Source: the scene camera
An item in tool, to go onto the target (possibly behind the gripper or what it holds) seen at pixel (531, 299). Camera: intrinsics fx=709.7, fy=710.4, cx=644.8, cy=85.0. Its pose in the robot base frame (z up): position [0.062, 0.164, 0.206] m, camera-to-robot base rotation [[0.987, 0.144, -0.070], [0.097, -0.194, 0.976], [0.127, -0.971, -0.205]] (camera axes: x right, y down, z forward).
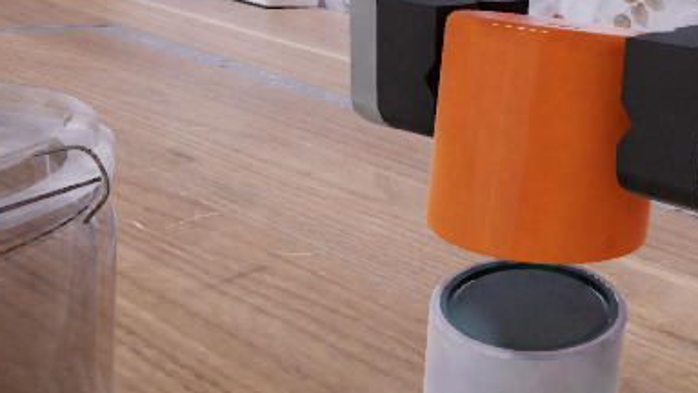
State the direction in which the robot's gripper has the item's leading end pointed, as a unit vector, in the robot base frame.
[0.00, -0.09, -1.00]

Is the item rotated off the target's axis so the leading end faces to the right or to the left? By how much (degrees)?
Left, 0.8°

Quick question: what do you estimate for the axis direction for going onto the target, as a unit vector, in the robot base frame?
[0.00, 0.00, -1.00]

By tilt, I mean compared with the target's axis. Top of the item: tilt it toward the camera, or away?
Toward

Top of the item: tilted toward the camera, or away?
Away

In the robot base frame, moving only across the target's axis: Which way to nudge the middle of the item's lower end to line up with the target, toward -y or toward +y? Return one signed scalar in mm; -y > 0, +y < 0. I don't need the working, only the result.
-0.1

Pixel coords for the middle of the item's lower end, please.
[538, 222]

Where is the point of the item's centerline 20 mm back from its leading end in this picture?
[558, 60]

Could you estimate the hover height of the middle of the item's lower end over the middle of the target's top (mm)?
10.4 mm

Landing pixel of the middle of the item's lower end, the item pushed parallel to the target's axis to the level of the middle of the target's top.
[530, 300]

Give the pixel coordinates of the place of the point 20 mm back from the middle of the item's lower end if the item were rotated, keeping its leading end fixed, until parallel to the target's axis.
[555, 62]

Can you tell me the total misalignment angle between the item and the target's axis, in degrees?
5.2°
